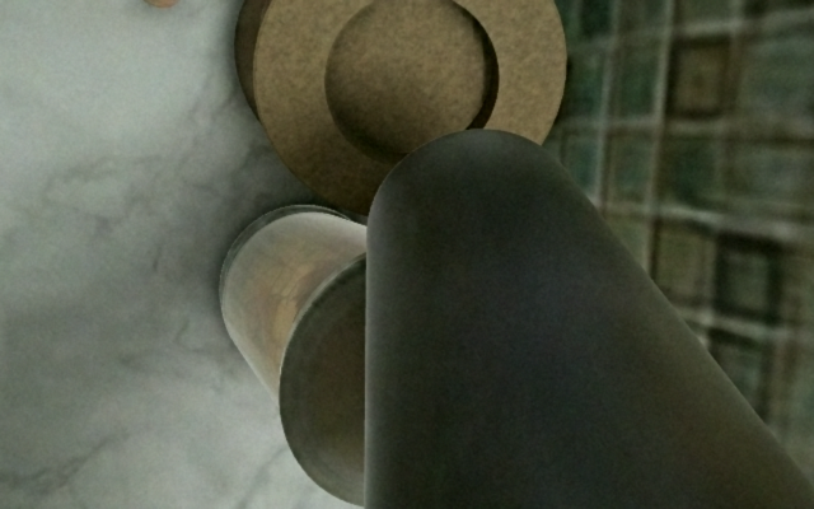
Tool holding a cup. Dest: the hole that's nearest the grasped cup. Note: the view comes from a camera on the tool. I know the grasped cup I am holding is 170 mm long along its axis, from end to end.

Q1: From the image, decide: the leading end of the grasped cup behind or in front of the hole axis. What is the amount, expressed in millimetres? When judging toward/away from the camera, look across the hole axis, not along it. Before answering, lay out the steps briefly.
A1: Leading end at (473, 230), hole at (413, 85)
Gap along the axis ≈ 97.6 mm
Pushed straight in, it lands at (431, 113)
Its miss has a component of 32.8 px away from the viewer
Scale that way ≈ 2.19 px/mm
Offset = 32.8 / 2.19 = 15.0 mm
Answer: 15.0 mm behind
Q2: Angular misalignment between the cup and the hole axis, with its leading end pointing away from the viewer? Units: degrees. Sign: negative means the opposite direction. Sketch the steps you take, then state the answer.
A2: Leading end at (473, 230)
50 mm back along its center line: (505, 325)
If it were straight, that would be at (508, 327)
The difference has a component of 2.6 px toward the viewer
At about 2.83 px/mm, that's 2.6 / 2.83 = 0.9 mm
Its tail end leans asin(0.9 / 50) = 1° that way, so its leading end points away from the viewer
Answer: 1
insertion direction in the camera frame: [-0.11, -0.55, 0.83]
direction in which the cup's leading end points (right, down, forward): [-0.10, -0.53, 0.84]
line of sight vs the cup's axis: 32°
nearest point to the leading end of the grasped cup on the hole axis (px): (450, 196)
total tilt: 1°
